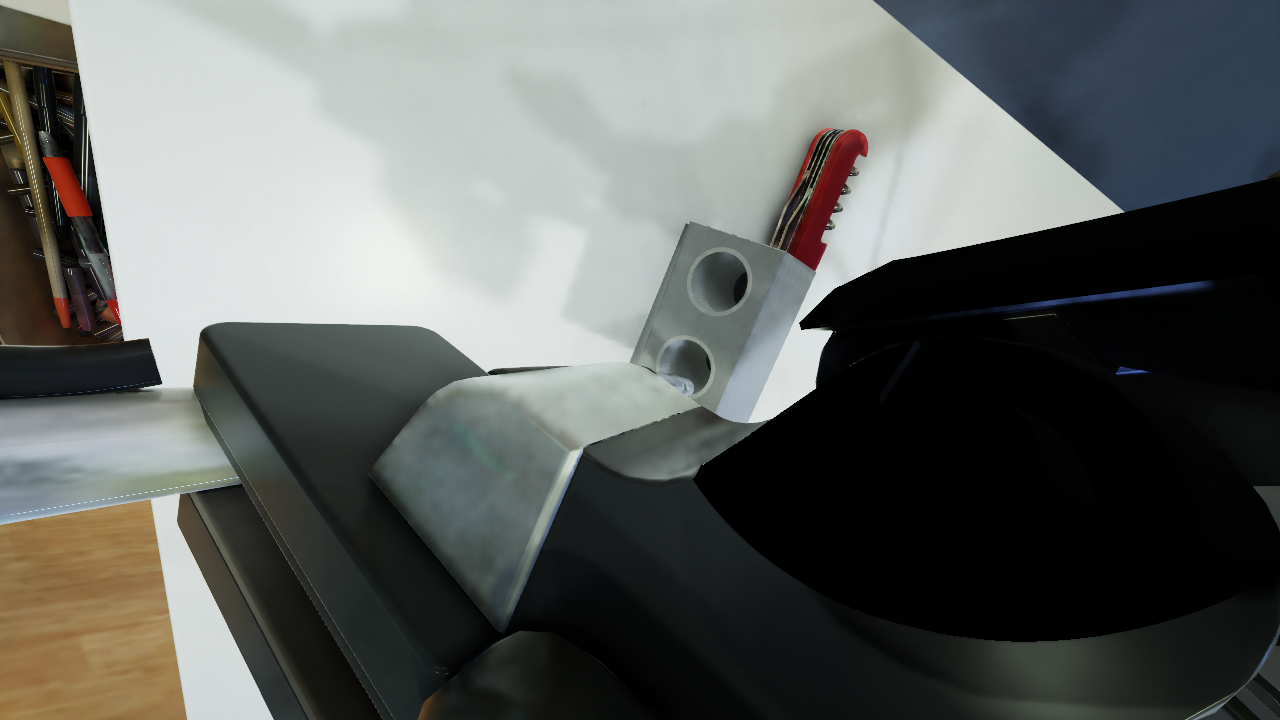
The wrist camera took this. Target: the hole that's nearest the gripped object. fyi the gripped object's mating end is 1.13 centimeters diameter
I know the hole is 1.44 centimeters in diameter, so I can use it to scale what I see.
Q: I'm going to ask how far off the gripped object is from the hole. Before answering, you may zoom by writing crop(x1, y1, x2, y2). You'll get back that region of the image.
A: crop(610, 310, 800, 500)
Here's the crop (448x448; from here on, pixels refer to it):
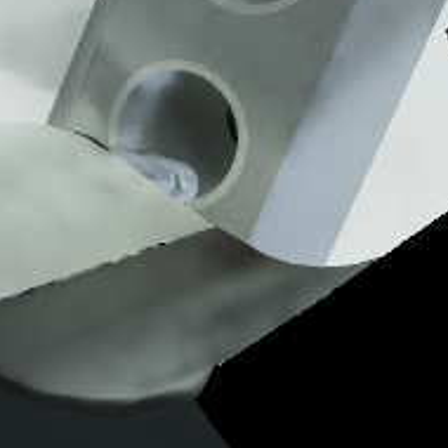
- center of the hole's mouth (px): [175, 136]
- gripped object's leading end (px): [181, 182]
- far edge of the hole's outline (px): [118, 150]
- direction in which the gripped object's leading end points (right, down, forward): [0.59, 0.00, 0.81]
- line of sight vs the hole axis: 25°
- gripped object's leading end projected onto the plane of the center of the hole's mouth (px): [184, 181]
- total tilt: 7°
